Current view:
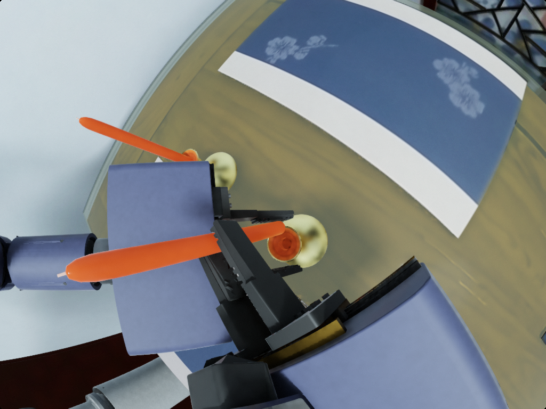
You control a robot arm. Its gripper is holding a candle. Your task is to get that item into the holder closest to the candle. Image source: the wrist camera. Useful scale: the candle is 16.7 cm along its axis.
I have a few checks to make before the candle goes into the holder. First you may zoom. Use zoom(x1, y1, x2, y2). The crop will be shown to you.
zoom(240, 180, 340, 280)
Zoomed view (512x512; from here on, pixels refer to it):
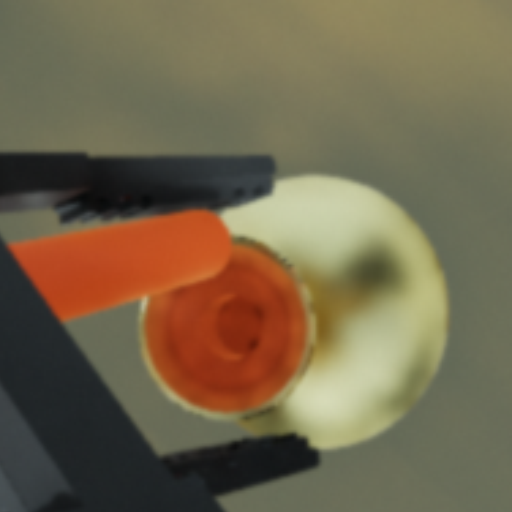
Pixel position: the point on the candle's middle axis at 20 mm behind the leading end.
(146, 257)
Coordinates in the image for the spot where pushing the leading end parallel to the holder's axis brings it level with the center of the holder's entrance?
(245, 245)
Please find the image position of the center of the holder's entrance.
(223, 328)
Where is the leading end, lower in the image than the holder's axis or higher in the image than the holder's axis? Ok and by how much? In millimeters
15 mm higher
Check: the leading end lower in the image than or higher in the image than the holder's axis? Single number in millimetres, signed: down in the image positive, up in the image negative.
-15
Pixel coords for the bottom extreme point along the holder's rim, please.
(228, 409)
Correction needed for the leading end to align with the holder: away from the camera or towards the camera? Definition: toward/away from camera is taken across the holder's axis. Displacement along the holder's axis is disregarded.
Away
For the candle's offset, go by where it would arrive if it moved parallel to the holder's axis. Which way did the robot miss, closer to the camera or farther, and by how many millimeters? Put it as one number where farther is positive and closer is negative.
-5 mm
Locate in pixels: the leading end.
(202, 243)
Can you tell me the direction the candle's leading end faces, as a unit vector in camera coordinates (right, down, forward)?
[0.45, -0.02, 0.89]
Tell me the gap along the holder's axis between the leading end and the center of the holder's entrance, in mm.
25
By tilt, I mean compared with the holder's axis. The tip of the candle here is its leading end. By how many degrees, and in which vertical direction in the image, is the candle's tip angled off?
6° up
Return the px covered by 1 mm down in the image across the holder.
5.3
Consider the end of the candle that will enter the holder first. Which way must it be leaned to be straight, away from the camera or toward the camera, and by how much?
Away from the camera, 7°
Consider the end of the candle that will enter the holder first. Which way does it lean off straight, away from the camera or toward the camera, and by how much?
Toward the camera, 7°
